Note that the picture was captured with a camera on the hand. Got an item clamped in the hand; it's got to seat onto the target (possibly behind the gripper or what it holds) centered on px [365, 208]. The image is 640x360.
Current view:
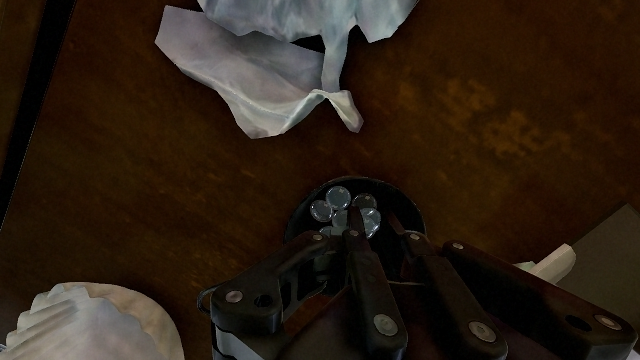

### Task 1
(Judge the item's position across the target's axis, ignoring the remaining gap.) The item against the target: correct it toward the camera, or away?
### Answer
toward the camera
